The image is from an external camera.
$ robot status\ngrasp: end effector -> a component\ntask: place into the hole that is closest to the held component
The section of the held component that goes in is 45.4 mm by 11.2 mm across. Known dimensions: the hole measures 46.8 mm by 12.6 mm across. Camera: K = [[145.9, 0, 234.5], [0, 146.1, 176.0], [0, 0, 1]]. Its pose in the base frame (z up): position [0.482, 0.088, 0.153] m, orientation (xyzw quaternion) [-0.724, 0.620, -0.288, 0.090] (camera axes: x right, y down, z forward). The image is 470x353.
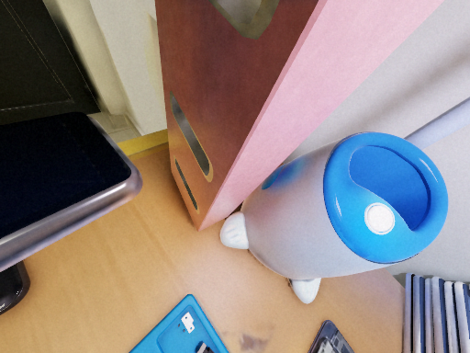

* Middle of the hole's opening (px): [188, 134]
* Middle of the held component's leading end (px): [119, 147]
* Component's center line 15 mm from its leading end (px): [71, 164]
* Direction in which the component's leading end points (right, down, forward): [0.66, -0.49, 0.57]
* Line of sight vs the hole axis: 73°
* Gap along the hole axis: 29 mm
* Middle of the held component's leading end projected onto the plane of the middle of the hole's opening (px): [188, 135]
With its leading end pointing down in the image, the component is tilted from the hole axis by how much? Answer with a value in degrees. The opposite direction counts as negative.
-10
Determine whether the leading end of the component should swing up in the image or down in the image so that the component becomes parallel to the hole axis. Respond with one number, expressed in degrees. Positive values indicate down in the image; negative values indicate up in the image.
10
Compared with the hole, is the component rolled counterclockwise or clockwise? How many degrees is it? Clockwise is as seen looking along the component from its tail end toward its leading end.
7° counterclockwise
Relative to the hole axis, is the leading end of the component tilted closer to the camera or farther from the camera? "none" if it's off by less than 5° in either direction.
Farther
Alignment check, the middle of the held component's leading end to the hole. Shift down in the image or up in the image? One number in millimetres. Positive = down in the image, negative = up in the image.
-1
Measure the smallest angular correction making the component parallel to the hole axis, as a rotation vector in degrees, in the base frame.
[-1, -1, -15]
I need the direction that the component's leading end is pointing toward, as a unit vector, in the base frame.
[0.76, -0.65, -0.02]
